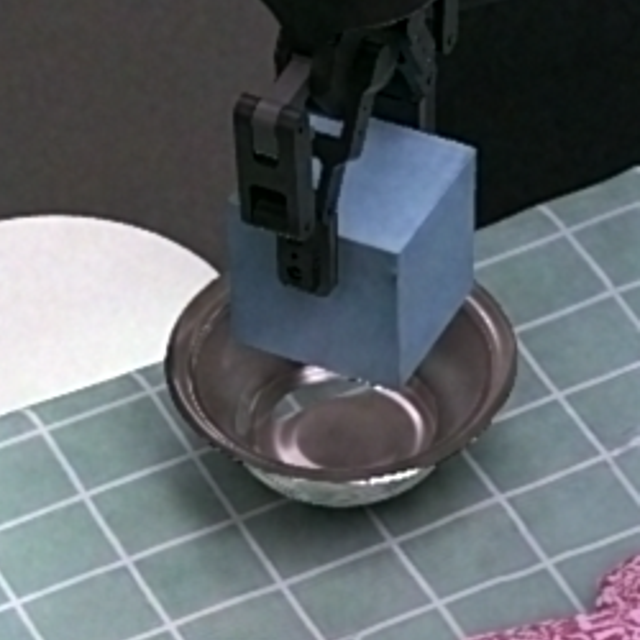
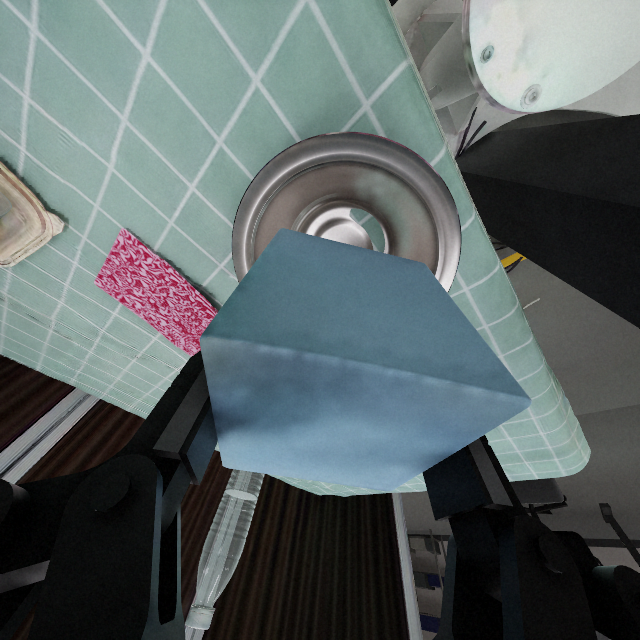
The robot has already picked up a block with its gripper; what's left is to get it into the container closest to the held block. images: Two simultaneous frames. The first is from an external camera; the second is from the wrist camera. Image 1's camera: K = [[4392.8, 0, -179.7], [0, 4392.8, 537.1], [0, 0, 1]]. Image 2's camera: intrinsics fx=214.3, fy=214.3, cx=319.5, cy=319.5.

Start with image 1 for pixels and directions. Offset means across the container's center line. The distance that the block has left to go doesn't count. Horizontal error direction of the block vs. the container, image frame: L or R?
R

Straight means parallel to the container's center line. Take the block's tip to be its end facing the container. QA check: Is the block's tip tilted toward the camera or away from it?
The tip is tilted 3° toward the camera.

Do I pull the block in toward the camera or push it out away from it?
Push it out away from the camera, 2.0 mm.

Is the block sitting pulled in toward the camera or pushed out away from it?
Pulled in toward the camera, 2.0 mm.

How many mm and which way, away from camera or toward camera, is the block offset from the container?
2.0 mm toward the camera.
